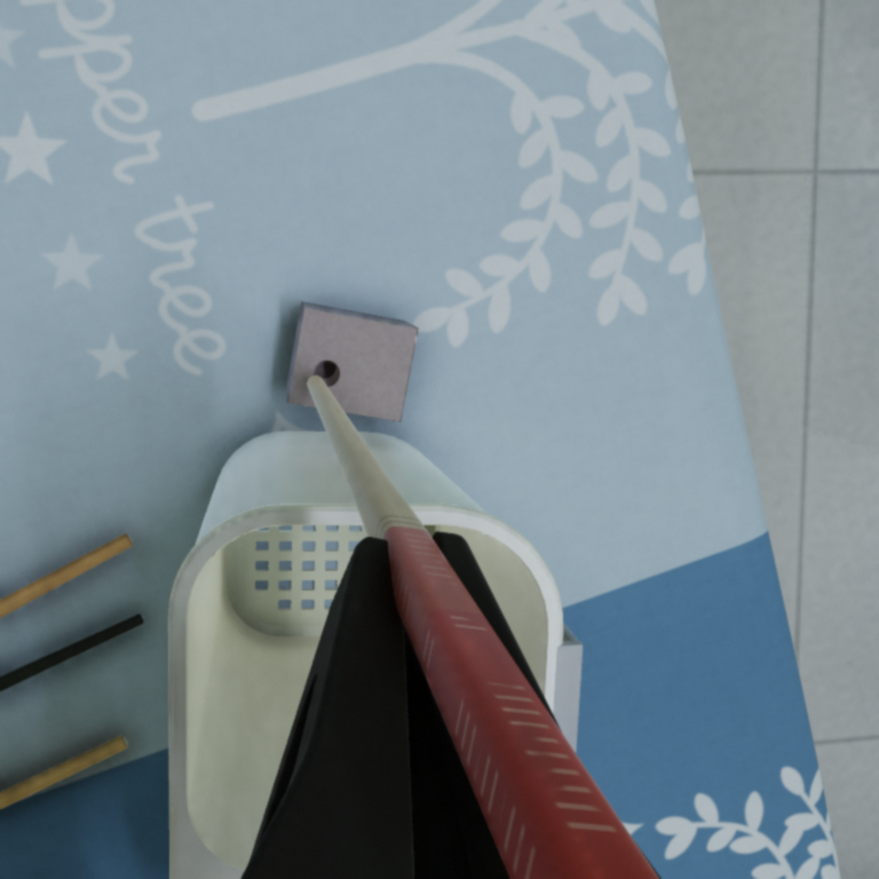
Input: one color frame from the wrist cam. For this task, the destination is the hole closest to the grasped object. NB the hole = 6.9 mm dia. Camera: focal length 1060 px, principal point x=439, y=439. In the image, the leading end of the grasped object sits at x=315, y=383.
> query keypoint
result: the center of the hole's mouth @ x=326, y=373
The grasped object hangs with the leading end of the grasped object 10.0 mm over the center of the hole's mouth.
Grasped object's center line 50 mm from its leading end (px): x=331, y=413
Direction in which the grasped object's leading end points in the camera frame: [-0.18, -0.17, 0.97]
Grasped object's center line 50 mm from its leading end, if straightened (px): x=324, y=413
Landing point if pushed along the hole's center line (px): x=314, y=378

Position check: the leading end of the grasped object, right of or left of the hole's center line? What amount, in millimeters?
Left, 3 mm

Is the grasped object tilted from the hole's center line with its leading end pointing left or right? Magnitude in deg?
Left, 2°

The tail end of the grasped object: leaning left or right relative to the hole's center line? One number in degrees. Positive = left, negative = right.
-2

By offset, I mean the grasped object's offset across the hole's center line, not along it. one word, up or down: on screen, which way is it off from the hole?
down

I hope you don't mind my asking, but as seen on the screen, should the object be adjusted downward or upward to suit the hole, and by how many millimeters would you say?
Upward, 1 mm

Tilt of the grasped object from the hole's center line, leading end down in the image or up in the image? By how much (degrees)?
0°

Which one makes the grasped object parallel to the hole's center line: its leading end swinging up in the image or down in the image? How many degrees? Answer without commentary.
0°
